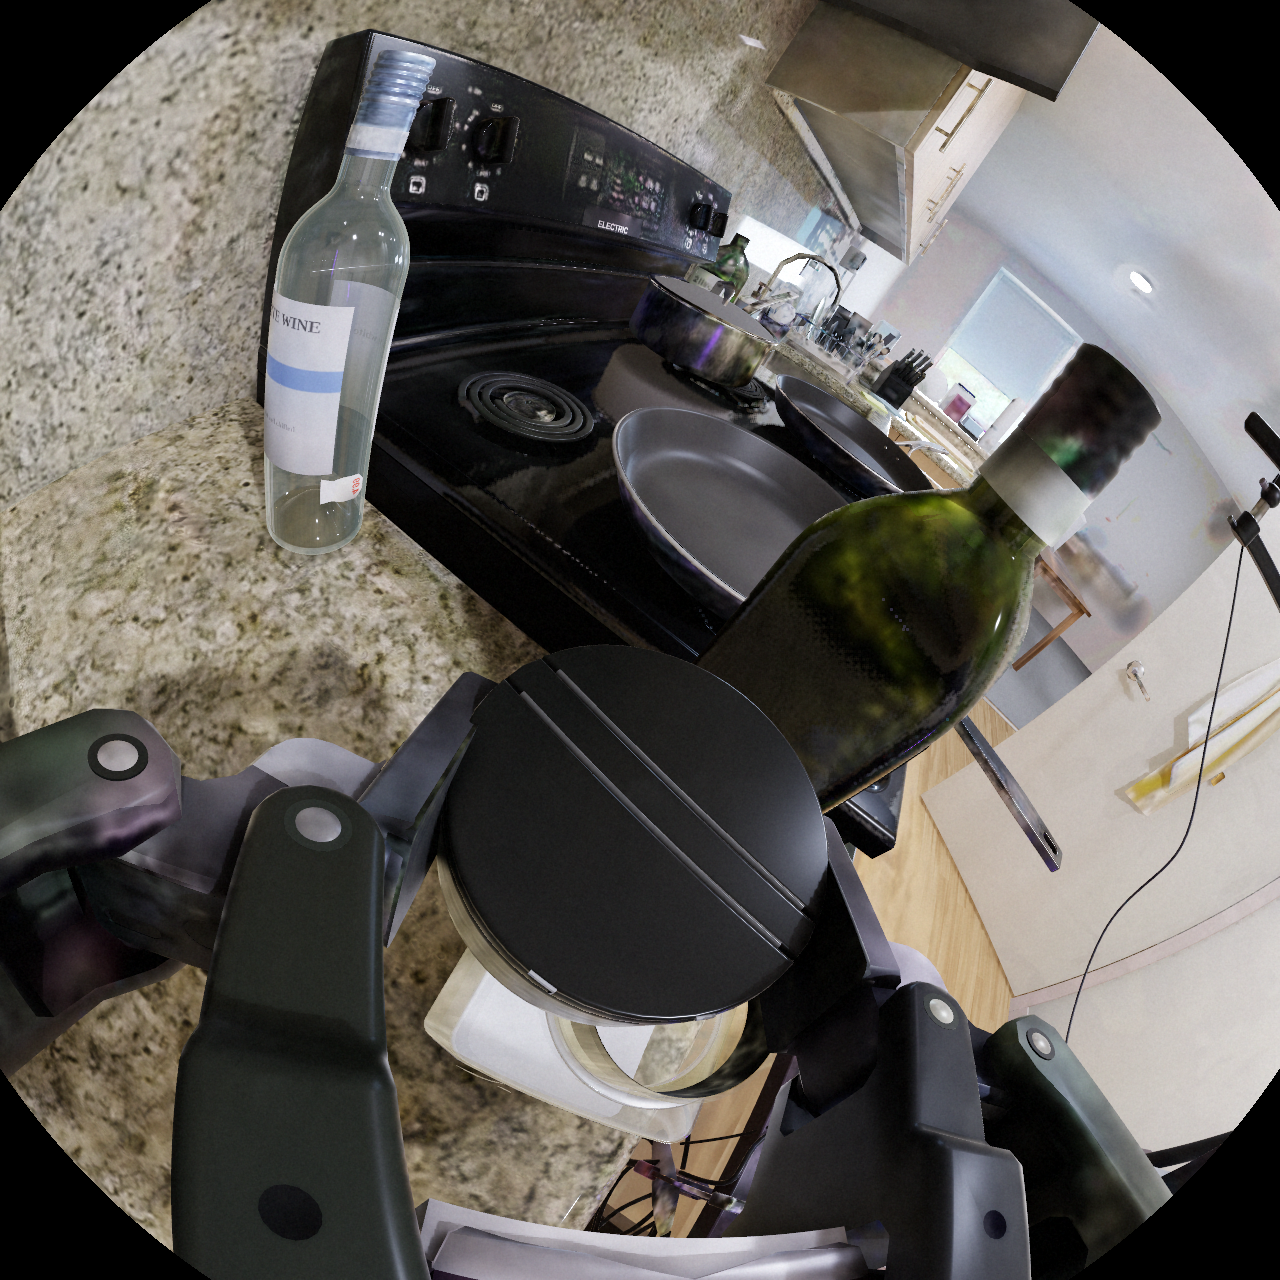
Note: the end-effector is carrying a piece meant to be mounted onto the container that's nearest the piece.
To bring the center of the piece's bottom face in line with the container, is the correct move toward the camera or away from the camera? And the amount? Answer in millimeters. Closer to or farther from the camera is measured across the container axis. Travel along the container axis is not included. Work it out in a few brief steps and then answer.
Leading end at (613, 854), container at (697, 993)
Gap along the axis ≈ 28.1 mm
Pushed straight on, it lands at (561, 891)
Its miss has a component of 95.7 px toward the camera
Scale that way ≈ 4.34 px/mm
Offset = 95.7 / 4.34 = 22.1 mm
Answer: away, 22.1 mm
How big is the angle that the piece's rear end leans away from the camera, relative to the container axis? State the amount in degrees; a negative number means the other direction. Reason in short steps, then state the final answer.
Leading end at (613, 854)
20 mm back along its center line: (664, 806)
If it were straight, that would be at (671, 811)
The difference has a component of 5.3 px toward the camera
At about 6.46 px/mm, that's 5.3 / 6.46 = 0.8 mm
Its rear end leans asin(0.8 / 20) = 2° that way, so its leading end points away from the camera
Answer: -2
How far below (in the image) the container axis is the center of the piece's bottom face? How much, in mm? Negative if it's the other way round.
-30.2
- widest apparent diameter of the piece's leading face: 338 px
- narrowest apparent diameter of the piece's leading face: 301 px
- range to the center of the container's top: 12.2 cm
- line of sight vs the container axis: 31°
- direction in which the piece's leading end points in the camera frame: [-0.37, 0.63, 0.68]
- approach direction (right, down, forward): [-0.42, 0.60, 0.68]
